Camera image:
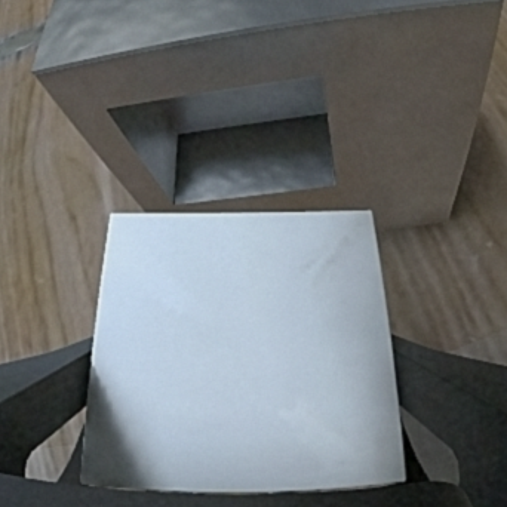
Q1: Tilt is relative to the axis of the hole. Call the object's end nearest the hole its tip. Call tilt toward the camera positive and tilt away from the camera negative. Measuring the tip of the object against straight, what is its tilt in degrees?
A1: -5.8°
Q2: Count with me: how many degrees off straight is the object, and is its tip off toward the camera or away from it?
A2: 5.8 degrees, away from the camera.
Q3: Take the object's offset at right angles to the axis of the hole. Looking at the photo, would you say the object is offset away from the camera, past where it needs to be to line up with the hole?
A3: No
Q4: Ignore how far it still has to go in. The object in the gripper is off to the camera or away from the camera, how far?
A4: To the camera, 6 mm.
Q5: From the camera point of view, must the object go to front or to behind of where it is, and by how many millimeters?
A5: To behind, 6 mm
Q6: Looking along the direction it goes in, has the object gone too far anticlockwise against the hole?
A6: No
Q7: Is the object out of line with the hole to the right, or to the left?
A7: right
